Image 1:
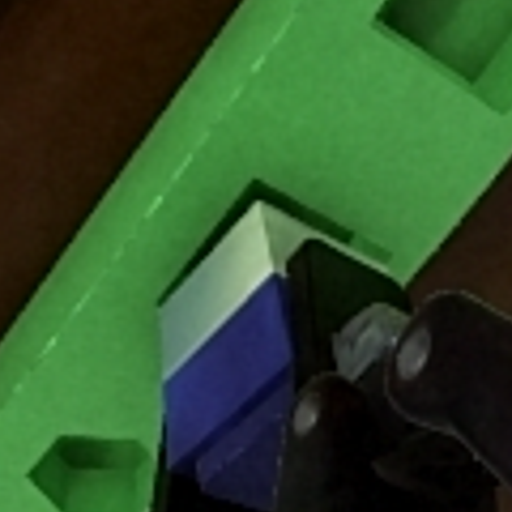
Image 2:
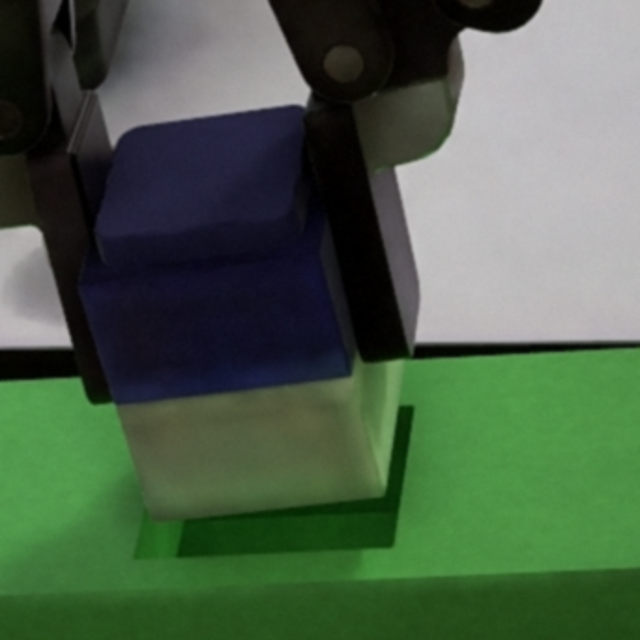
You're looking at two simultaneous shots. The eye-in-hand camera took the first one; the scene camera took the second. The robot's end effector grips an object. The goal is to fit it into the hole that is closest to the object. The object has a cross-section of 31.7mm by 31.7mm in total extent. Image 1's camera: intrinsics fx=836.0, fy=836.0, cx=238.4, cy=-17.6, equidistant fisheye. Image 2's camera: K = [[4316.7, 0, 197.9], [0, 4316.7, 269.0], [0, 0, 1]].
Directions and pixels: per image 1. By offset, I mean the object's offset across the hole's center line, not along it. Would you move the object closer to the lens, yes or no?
No
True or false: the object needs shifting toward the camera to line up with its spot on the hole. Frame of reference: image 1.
False
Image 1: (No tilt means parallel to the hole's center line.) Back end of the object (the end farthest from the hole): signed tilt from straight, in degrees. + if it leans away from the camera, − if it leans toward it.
7°
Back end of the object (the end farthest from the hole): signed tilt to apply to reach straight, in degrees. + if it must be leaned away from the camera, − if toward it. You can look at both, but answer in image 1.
-7°
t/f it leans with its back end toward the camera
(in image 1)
false
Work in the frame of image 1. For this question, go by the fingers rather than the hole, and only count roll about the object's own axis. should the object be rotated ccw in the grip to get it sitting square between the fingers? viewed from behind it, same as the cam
yes
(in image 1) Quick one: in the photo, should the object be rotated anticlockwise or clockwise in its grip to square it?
It should be rotated anticlockwise in its grip.
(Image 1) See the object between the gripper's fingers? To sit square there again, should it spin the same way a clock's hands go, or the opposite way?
It should spin the opposite way to a clock's hands, by 2°.
